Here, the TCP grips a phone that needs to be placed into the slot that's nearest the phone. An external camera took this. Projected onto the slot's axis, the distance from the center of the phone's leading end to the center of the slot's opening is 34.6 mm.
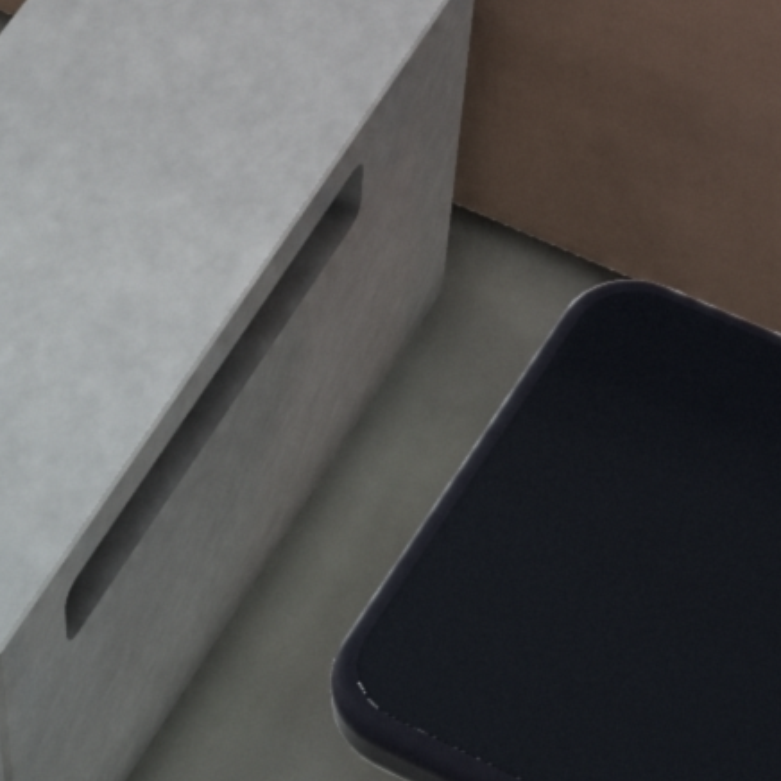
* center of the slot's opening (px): (220, 393)
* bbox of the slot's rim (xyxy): [63, 154, 364, 649]
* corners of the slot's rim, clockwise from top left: (364, 154), (360, 214), (67, 649), (63, 595)
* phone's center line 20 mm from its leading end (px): (595, 550)
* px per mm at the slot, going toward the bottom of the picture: 7.6
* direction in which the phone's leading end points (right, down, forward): [-0.85, -0.40, 0.35]
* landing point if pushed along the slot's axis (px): (218, 377)
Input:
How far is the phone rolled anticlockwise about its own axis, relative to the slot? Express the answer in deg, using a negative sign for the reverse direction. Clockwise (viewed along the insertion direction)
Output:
2
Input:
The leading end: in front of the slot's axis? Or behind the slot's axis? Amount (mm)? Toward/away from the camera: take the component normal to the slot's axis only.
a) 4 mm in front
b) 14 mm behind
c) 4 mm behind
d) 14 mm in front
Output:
a
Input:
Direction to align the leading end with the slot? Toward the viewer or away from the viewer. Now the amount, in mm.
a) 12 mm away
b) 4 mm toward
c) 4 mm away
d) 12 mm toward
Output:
c
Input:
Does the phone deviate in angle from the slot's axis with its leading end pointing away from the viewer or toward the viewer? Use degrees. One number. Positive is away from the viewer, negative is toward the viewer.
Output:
5
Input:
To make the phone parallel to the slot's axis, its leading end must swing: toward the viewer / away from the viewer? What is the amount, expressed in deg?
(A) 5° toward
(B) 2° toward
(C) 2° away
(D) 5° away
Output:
A
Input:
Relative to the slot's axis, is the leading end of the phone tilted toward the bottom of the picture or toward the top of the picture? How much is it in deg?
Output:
0°
